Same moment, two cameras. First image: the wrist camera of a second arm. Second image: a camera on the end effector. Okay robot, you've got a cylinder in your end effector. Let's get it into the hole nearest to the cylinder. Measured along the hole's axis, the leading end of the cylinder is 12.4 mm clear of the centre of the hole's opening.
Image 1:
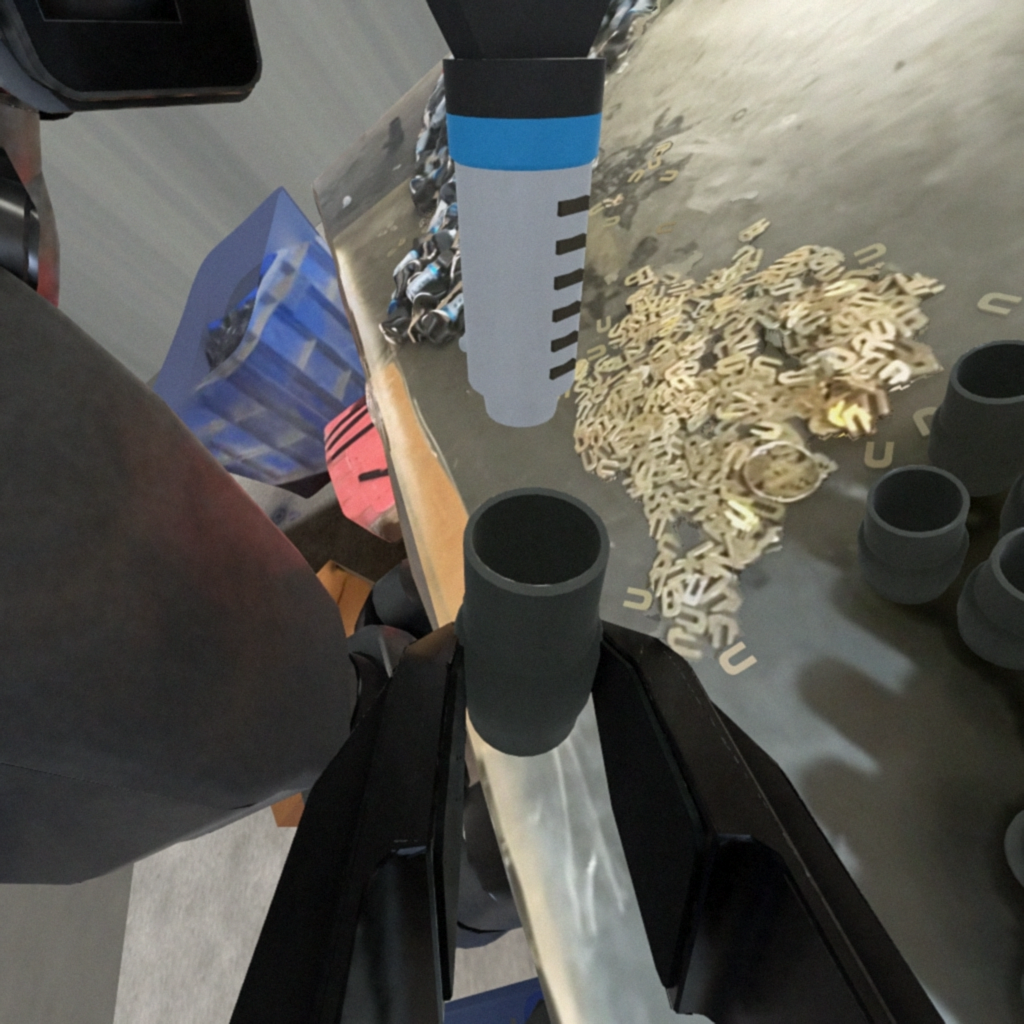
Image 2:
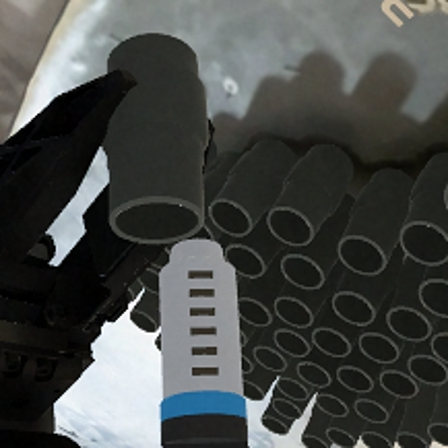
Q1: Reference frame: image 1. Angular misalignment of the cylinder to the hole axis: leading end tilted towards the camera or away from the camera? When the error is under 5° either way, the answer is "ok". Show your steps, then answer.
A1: If it were straight, the cylinder would be seen about 59° from end-on
It's seen about 60° from end-on
Its tail end leans 60 - 59 = 1° away from the camera, so its leading end points towards the camera
=> ok

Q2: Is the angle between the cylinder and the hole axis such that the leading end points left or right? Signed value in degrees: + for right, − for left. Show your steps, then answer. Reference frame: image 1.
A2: Leading end at [521, 408]
30 mm back along its center line: [523, 158]
If it were straight, that would be at [529, 159]
The difference has a component of 5.8 px left
At about 9.48 px/mm, that's 5.8 / 9.48 = 0.6 mm
Its tail end leans asin(0.6 / 30) = 1° that way, so its leading end points right
=> 1

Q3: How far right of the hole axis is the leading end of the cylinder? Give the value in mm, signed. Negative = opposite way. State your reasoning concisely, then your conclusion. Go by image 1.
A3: Leading end at [521, 408], hole at [537, 533]
Gap along the axis ≈ 12.4 mm
Pushed straight in, it lands at [518, 476]
Its miss has a component of 20.9 px left
Scale that way ≈ 6.62 px/mm
Offset = 20.9 / 6.62 = 3.2 mm
=> -3.2

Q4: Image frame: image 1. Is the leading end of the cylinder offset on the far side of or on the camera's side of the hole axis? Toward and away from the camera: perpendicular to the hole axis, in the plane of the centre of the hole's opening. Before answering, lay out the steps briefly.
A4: Image 1: leading end at [521, 408], hole at [537, 533]
Image 2: leading end at [196, 250], hole at [156, 223]
Let g be the gap along the axis, d the offset away from image 1's camera, and s the offset to the right in image 1
s ≈ -3.2 mm
In image 1 it looks 17.8 mm out along the axis: 0.71 g + 0.7 d + 0.02 s = 17.8
In image 2 it looks 5.5 mm out along the axis: 0.87 g - 0.32 d + 0.37 s = 5.5
Solving: g = 12.4 mm, d = 12.9 mm
=> far side

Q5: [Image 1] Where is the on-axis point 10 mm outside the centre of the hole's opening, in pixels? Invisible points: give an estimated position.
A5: [540, 478]

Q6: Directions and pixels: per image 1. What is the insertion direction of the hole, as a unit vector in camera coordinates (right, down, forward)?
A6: [-0.02, 0.74, 0.67]

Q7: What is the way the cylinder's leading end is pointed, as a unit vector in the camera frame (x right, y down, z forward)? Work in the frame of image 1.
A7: [0.00, 0.75, 0.67]

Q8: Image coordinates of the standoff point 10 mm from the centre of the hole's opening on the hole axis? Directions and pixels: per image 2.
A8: [158, 264]

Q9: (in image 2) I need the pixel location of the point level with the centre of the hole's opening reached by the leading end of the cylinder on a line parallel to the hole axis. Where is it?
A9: [193, 197]

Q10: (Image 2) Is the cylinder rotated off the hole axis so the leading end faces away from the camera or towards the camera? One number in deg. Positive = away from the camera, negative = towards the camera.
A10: 1

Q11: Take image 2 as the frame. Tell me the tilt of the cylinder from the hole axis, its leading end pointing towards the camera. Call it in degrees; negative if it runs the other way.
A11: -1
